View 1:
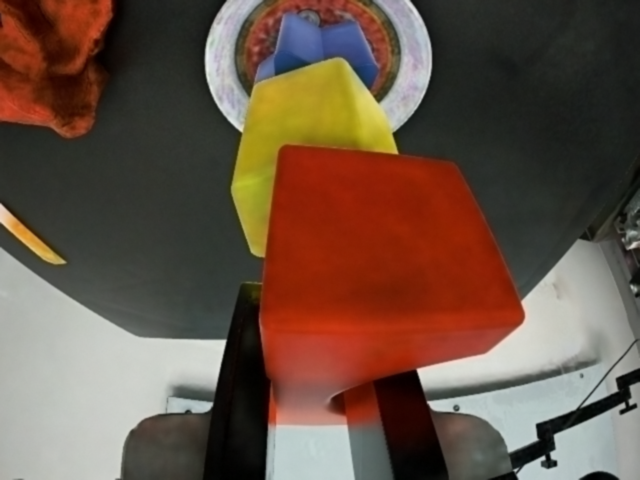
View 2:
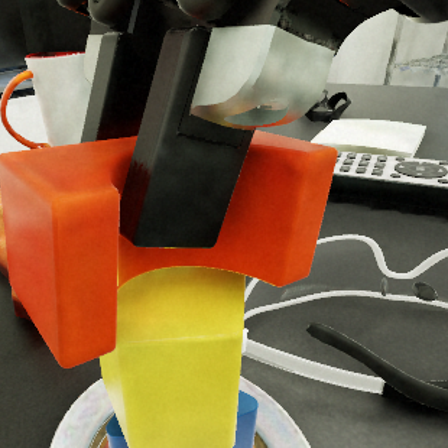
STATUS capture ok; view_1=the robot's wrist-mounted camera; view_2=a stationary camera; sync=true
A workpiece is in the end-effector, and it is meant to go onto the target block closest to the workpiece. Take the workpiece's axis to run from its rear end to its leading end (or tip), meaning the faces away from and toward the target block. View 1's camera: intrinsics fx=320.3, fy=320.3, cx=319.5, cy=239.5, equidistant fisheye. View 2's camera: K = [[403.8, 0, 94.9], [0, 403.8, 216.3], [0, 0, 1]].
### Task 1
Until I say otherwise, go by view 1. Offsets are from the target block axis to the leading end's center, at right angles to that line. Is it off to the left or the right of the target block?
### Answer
right

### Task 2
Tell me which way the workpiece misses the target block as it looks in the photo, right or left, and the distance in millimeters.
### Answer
Right, 3.9 millimeters

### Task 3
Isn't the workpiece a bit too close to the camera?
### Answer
No

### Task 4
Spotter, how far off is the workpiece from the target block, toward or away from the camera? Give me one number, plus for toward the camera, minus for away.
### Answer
-6.1 mm

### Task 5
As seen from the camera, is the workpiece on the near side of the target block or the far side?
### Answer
far

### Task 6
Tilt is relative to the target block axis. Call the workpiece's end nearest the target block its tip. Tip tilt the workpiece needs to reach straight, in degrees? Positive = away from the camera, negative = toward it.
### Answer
-8.1°

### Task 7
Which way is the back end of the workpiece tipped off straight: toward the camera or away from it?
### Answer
The back end is tipped toward the camera.

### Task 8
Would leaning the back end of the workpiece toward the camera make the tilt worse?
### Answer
Yes
